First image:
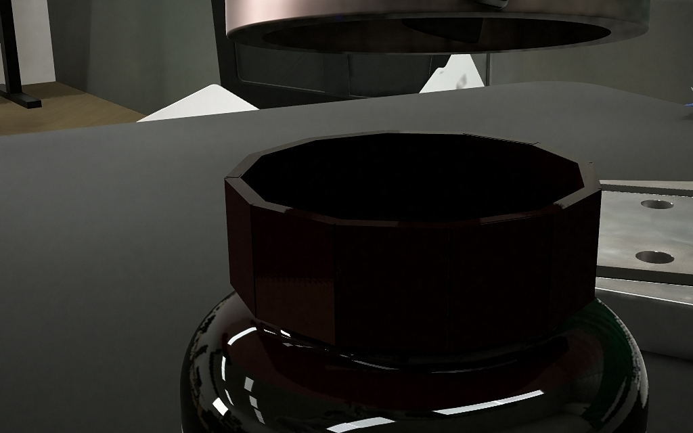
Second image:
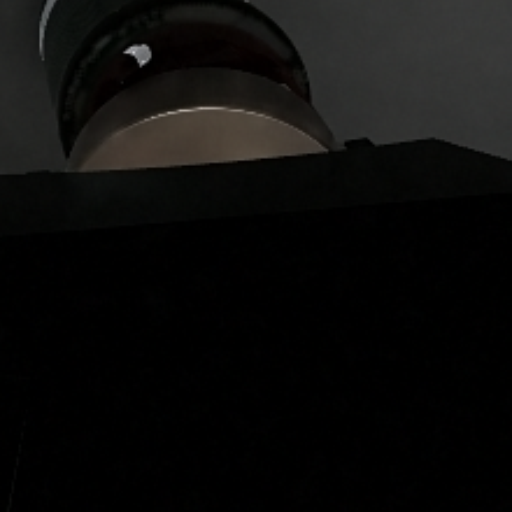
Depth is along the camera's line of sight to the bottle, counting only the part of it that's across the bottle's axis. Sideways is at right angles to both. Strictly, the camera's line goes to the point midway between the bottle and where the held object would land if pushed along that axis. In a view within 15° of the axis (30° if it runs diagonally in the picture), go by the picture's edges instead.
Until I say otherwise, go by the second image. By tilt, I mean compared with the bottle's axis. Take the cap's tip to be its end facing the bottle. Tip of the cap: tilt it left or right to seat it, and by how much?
Left by 12°
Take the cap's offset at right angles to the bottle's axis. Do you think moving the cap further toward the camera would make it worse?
Yes
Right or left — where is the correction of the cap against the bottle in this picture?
Right
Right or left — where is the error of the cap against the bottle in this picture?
Left
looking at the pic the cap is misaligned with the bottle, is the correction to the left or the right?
to the right
